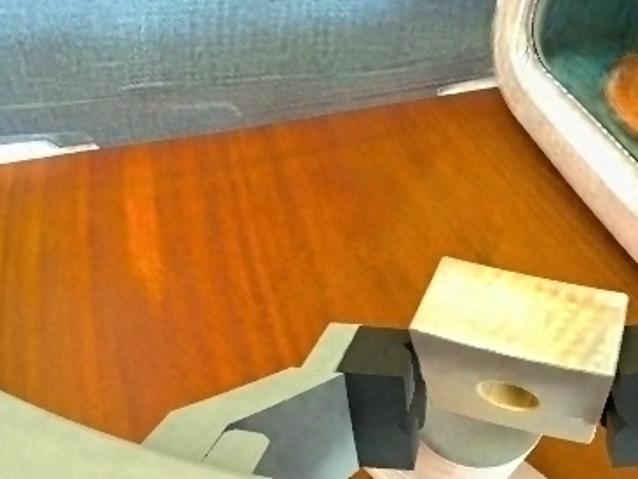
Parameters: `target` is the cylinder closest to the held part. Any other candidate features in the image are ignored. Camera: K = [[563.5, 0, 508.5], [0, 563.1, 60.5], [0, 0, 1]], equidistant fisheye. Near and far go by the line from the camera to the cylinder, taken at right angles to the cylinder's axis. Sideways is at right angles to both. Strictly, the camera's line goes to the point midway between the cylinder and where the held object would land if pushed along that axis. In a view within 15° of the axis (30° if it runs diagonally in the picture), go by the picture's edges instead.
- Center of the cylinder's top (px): (477, 403)
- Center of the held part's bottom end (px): (519, 393)
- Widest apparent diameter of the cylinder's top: 144 px
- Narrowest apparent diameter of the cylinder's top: 124 px
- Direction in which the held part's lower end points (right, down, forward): [0.00, 0.85, 0.53]
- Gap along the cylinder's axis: 12 mm
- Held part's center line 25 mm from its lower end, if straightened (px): (556, 329)
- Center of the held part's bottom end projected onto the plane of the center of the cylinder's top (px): (505, 416)
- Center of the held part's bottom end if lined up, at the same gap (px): (489, 378)

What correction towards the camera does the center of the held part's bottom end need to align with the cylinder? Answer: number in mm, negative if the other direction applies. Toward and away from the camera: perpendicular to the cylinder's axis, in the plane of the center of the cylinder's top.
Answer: 0

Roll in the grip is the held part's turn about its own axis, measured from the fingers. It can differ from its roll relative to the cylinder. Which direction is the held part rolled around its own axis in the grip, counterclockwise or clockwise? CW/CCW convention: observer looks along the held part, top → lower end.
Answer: Clockwise

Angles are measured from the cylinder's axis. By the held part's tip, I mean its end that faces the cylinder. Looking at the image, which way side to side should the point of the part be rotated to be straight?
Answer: Left
